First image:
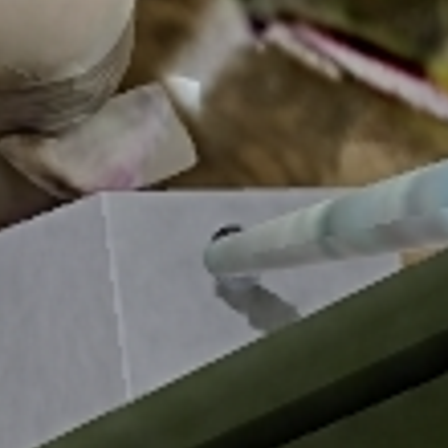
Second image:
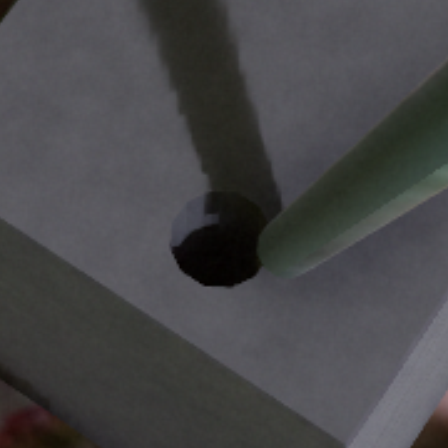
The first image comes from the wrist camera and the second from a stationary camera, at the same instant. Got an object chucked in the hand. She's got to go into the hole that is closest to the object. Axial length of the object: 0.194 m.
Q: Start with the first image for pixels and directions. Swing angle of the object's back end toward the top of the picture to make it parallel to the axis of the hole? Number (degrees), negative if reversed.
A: 2
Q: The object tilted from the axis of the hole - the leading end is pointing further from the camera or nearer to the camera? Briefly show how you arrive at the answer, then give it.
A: Leading end at [221, 259]
30 mm back along its center line: [349, 228]
If it were straight, that would be at [433, 187]
The difference has a component of 82.9 px nearer to the camera
At about 9.4 px/mm, that's 82.9 / 9.4 = 8.8 mm
Its back end leans asin(8.8 / 30) = 17° that way, so its leading end points further from the camera
Answer: further
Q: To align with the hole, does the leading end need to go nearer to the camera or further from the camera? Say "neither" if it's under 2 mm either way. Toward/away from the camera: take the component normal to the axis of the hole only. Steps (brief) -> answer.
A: The first image: leading end at [221, 259], hole at [236, 258]
The second image: leading end at [285, 249], hole at [220, 238]
Let g be the gap along the axis, d the offset away from the first image's camera, and s the offset downward in the first image
s ≈ -0.3 mm
In the first image it looks -1.2 mm out along the axis: 0.61 g + 0.79 d = -1.2
In the second image it looks 3.8 mm across the axis (right is positive): -0.94 d + 0.34 s = 3.8
Solving: g = 3.4 mm, d = -4.2 mm
Answer: further
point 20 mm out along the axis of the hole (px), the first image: [370, 212]
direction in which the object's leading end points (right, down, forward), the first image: [-0.44, 0.13, 0.89]
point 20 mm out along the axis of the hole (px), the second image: [222, 120]
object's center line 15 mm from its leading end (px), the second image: [373, 185]
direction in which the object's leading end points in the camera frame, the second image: [-0.29, 0.30, 0.91]
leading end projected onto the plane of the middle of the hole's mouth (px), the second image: [283, 267]
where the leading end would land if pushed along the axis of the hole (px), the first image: [200, 266]
